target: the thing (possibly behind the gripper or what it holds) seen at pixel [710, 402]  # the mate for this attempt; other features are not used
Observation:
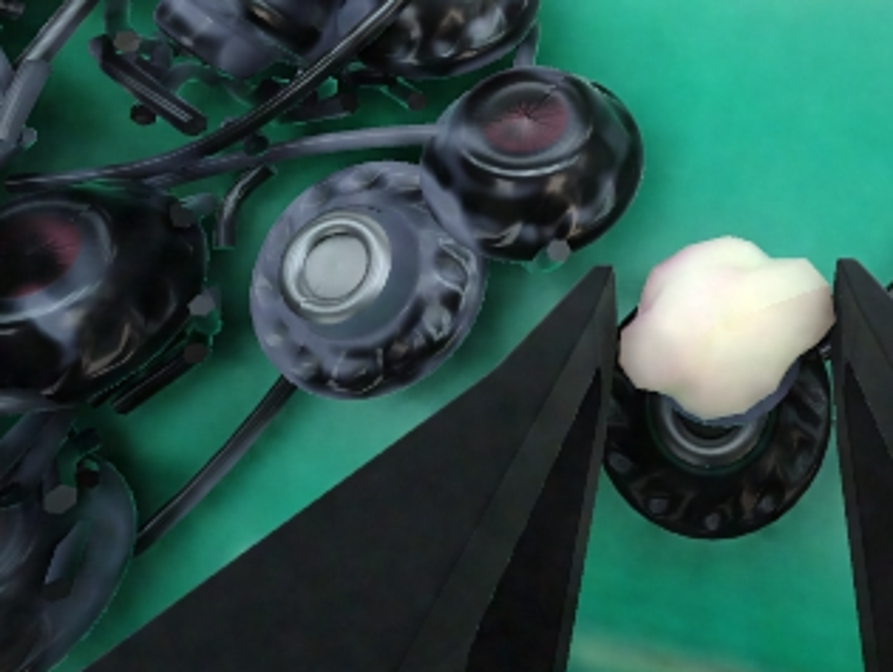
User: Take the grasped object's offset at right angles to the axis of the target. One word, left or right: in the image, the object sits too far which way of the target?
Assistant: right
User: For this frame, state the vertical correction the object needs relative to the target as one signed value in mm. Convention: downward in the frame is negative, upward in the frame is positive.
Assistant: -9.1 mm
